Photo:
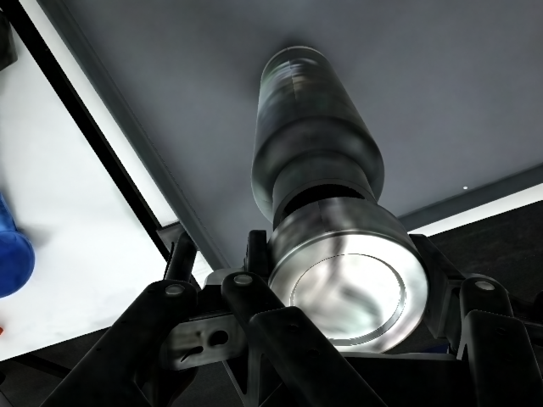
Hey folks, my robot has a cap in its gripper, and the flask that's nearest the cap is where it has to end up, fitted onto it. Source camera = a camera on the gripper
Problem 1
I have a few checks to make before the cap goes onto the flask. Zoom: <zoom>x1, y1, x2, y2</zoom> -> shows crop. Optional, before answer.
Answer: <zoom>200, 80, 480, 360</zoom>
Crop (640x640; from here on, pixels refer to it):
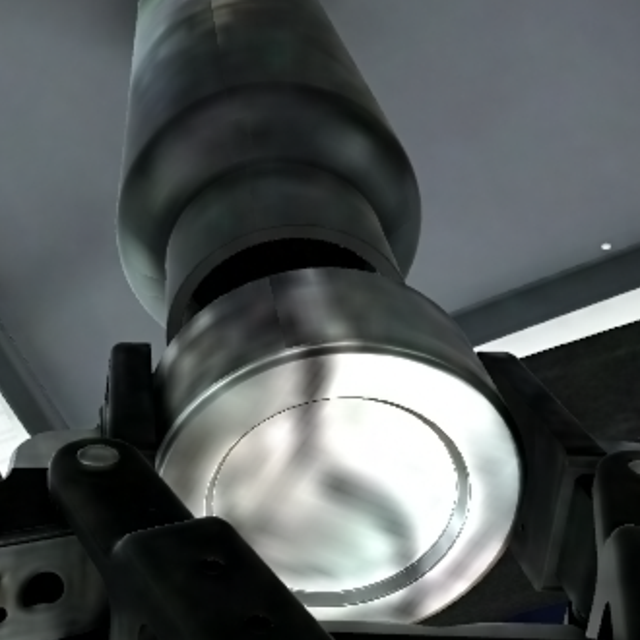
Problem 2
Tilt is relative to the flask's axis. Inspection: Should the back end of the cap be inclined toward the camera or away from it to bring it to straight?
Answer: The back end should be inclined 2.3° away from the camera.
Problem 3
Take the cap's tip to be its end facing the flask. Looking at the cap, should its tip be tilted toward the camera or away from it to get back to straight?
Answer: toward
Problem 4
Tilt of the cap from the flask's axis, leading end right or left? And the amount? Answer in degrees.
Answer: 1.7° left
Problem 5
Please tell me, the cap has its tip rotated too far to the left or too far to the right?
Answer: Too far to the left.
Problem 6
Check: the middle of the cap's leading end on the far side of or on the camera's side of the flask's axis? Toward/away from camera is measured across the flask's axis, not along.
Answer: Camera's side
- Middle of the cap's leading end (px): (312, 417)
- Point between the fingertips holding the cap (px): (303, 389)
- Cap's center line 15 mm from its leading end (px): (327, 472)
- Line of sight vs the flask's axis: 32.9°
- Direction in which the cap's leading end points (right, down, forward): [-0.02, -0.44, 0.90]
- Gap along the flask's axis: 30 mm
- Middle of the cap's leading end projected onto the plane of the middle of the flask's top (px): (291, 323)
